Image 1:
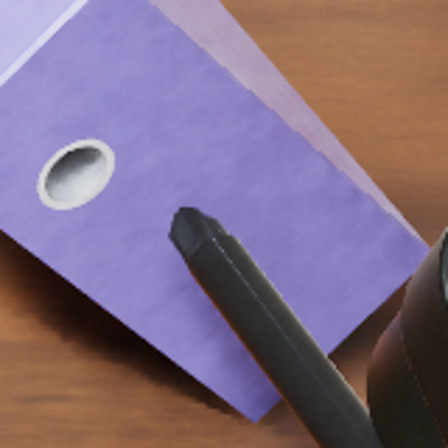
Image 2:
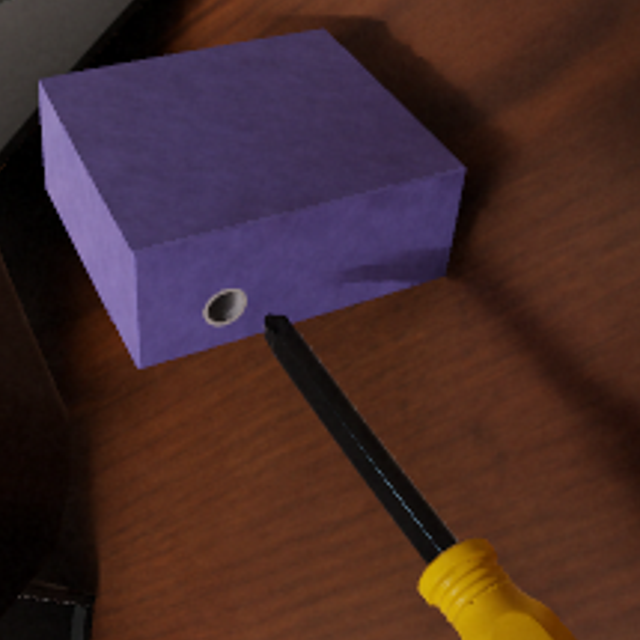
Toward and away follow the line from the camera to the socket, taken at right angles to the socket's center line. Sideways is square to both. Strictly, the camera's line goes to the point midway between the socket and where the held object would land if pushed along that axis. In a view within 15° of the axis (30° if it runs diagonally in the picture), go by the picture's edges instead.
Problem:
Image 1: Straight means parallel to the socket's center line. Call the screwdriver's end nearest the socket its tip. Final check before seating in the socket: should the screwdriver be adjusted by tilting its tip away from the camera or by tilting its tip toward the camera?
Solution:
It should be adjusted by tilting its tip 2° away from the camera.
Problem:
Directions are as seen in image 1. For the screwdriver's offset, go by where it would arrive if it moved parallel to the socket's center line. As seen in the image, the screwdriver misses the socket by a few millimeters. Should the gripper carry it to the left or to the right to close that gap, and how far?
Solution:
To the left, 5.0 mm
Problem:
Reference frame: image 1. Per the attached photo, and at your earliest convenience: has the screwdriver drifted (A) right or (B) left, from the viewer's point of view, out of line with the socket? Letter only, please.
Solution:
A
